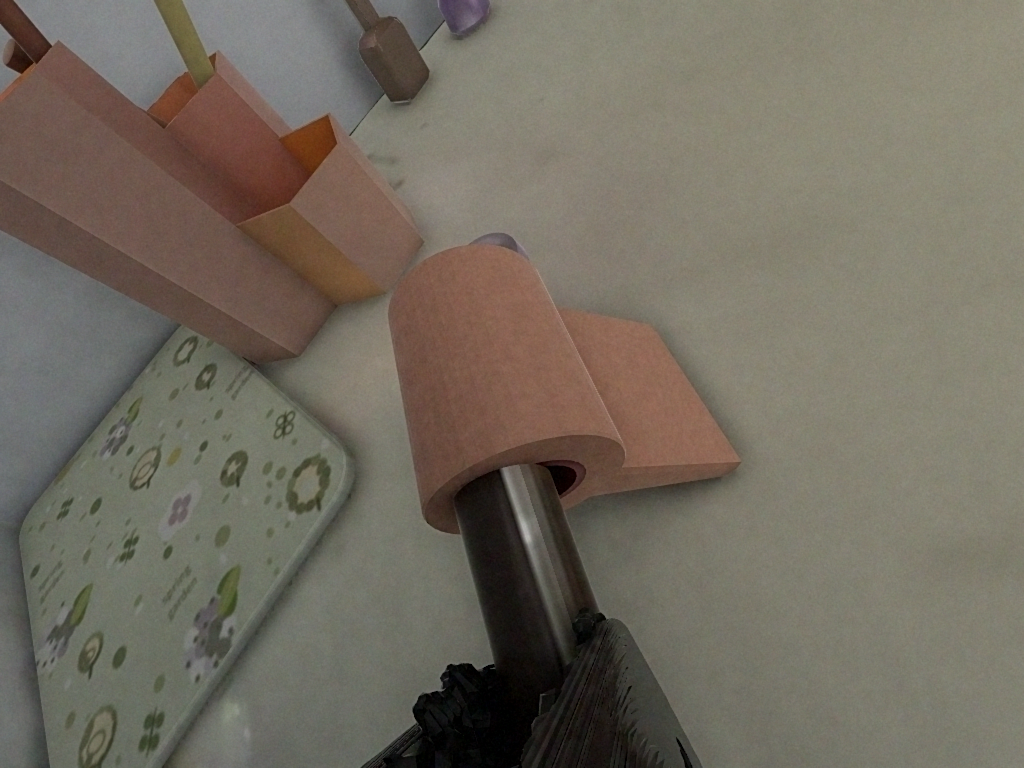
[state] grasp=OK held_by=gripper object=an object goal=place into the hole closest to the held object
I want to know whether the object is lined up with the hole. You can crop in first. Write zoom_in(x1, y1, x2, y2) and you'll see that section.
zoom_in(290, 398, 660, 768)
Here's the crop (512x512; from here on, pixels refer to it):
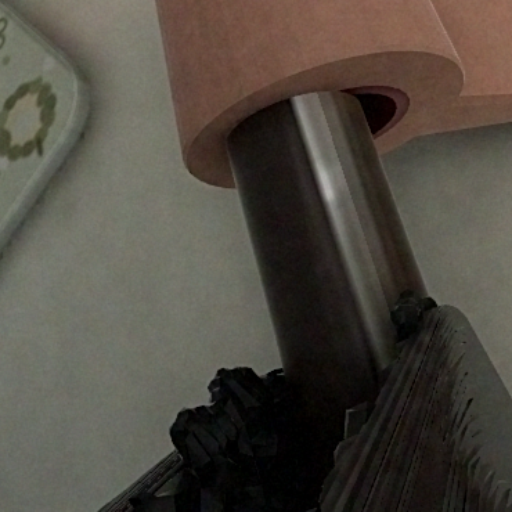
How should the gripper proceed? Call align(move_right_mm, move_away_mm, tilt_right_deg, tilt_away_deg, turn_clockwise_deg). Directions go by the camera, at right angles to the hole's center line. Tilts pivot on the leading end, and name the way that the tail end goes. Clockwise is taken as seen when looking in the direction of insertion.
align(4.2, 5.1, -1, 0, 0)
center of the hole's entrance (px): (329, 129)
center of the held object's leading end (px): (294, 127)
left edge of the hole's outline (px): (261, 151)
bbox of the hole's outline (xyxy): [260, 93, 396, 160]
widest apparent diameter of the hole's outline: 142 px
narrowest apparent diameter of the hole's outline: 52 px
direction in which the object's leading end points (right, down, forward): [-0.29, -0.77, 0.57]
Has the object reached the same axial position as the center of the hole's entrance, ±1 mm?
yes
